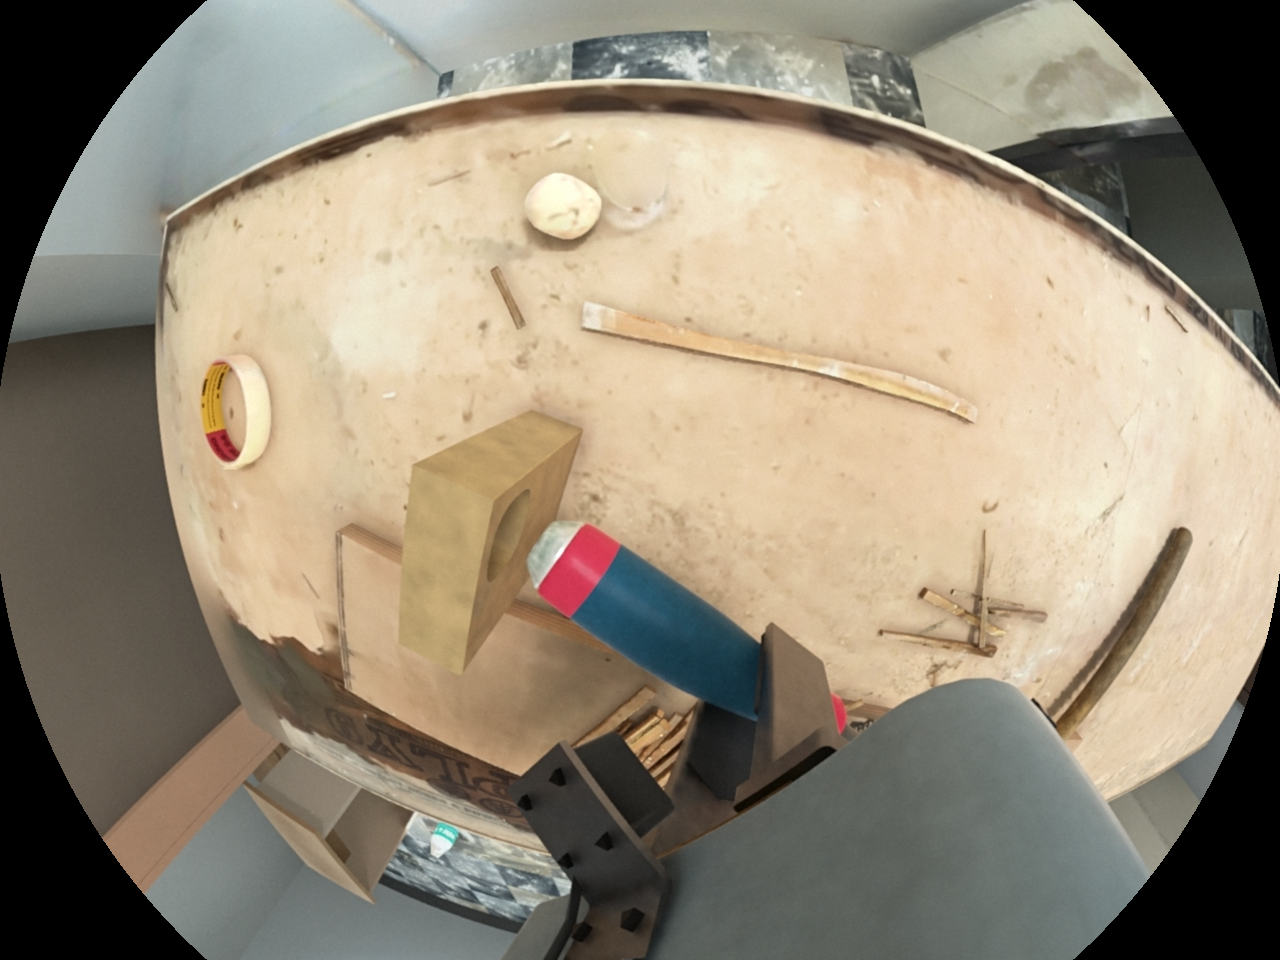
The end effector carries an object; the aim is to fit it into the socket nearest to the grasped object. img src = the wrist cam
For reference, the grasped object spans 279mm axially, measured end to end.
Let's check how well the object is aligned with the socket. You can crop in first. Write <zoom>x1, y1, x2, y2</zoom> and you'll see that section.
<zoom>420, 370, 850, 800</zoom>
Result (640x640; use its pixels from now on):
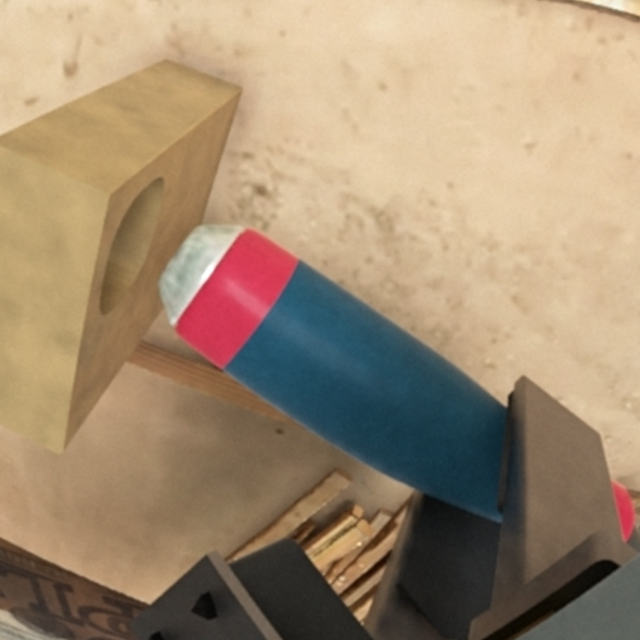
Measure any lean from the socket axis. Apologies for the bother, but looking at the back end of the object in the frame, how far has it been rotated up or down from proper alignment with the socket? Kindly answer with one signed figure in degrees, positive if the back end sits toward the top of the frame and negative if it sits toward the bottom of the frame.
-14°
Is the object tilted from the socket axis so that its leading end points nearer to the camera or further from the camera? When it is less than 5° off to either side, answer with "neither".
Nearer
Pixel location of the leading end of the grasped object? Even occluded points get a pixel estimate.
(176,252)
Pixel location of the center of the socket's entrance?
(132,245)
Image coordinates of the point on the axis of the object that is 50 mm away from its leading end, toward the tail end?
(342,369)
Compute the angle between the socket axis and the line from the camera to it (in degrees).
76°
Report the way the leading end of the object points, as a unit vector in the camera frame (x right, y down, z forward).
[-0.81, -0.59, -0.03]
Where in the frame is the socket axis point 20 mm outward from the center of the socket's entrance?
(207,277)
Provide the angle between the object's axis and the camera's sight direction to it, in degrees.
86°
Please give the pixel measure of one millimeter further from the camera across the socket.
1.0
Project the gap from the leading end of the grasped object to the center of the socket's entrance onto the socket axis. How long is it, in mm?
10.7 mm
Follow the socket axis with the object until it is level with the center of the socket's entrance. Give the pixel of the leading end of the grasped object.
(137,236)
